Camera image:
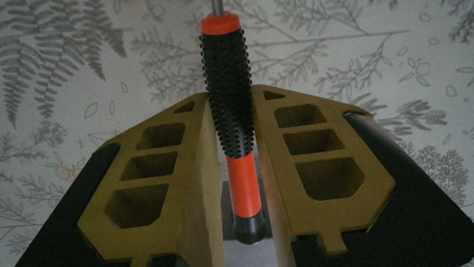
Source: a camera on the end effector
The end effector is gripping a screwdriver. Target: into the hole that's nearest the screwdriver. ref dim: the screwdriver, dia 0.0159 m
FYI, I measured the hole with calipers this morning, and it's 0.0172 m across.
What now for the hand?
Tilt the screwdriver's back end 3 degrees away from the camera, pivoting on its leading end. Move the screwdriver 9.6 mm away from the camera. Then guide it straight in.

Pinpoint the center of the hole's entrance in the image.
[247, 215]

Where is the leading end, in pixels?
[250, 230]

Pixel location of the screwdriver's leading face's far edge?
[248, 216]

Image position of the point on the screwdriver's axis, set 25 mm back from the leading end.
[244, 193]

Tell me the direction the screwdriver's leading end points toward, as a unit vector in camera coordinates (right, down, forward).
[0.11, 0.79, 0.60]

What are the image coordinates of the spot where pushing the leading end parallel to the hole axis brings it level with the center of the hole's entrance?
[250, 231]
